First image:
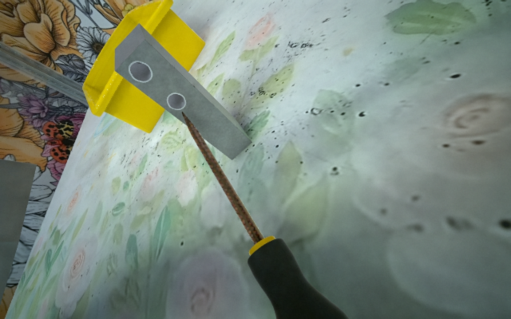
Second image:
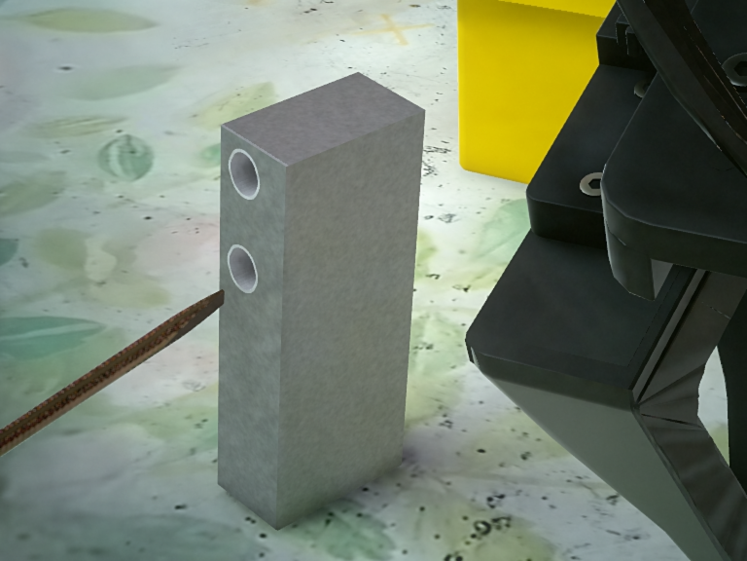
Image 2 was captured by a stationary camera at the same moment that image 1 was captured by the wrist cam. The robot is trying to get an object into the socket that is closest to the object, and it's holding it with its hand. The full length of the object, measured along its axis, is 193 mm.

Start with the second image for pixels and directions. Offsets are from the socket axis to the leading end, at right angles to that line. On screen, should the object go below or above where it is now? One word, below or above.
above

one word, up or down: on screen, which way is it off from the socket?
down

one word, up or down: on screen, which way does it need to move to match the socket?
up

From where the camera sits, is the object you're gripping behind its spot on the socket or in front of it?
Behind

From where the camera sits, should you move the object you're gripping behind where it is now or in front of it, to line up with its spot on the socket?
In front

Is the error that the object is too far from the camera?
Yes

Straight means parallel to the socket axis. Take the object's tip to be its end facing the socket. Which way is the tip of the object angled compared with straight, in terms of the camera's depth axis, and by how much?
Toward the camera, 8°

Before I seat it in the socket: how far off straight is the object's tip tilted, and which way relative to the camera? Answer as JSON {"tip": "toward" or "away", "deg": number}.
{"tip": "toward", "deg": 8}

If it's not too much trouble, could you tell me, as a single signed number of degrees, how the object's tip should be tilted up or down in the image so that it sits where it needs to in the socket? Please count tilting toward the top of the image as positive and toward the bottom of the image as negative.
-9°

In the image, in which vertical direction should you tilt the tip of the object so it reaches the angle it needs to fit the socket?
Down

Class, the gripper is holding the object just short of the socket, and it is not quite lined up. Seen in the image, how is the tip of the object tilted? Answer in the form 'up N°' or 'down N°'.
up 9°
